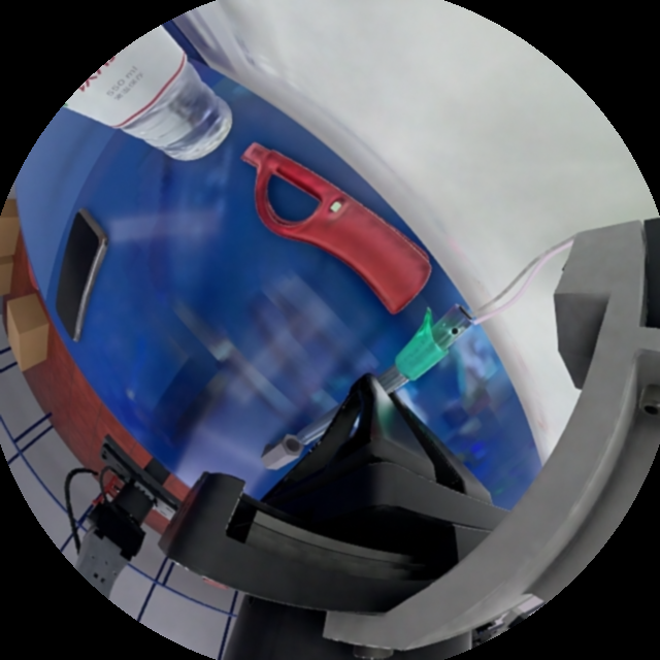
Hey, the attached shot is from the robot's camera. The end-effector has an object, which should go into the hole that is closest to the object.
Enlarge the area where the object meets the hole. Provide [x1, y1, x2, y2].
[250, 390, 360, 500]
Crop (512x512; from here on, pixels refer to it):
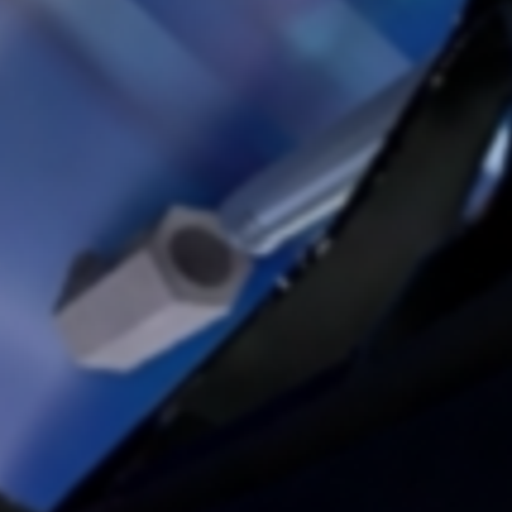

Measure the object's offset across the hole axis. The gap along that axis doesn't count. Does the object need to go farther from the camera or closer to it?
Farther from the camera, by 4.6 mm.

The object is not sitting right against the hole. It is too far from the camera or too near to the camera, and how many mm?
Too near to the camera, by 4.6 mm.

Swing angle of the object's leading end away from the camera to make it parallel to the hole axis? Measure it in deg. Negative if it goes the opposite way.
-2

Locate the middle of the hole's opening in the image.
[200, 257]

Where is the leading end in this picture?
[244, 227]

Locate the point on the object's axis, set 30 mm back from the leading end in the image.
[350, 158]

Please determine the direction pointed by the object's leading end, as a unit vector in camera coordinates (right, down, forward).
[-0.55, 0.63, 0.55]

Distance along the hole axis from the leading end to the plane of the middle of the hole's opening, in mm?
21.3 mm

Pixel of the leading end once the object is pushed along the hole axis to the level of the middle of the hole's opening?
[183, 270]

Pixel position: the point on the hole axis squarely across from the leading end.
[262, 213]

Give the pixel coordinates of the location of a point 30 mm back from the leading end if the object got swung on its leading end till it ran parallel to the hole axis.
[351, 149]

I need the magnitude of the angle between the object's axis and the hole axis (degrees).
3°
